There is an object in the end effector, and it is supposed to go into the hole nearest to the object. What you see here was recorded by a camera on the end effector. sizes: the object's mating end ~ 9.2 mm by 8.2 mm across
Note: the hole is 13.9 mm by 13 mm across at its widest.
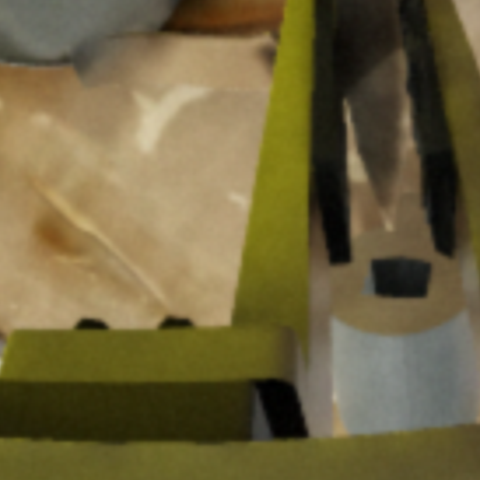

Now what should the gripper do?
Swing the object's tail end 16.0° farther from the camera, pivoting on its leading end. Roll it 12.1° clockwise, as seen from its tail end. Shift the object 2 mm closer to the camera. Then push it straight in.

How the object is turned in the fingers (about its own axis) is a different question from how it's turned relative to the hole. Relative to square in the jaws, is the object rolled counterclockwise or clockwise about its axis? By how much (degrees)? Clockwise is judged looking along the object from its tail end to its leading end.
Unclear from this view: probably between 20.0° clockwise and 9.0° counterclockwise. A closer look or another angle would help.

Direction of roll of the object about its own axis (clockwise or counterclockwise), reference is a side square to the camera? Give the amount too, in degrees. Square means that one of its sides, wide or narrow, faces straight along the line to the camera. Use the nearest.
Can't tell exactly from this view: somewhere between 8.0° clockwise and 21.0° counterclockwise. I'd look again from closer, or from another side.
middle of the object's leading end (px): (388, 214)
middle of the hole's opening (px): (398, 276)
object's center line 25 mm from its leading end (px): (381, 139)
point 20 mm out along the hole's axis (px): (391, 207)
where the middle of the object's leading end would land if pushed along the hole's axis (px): (394, 271)
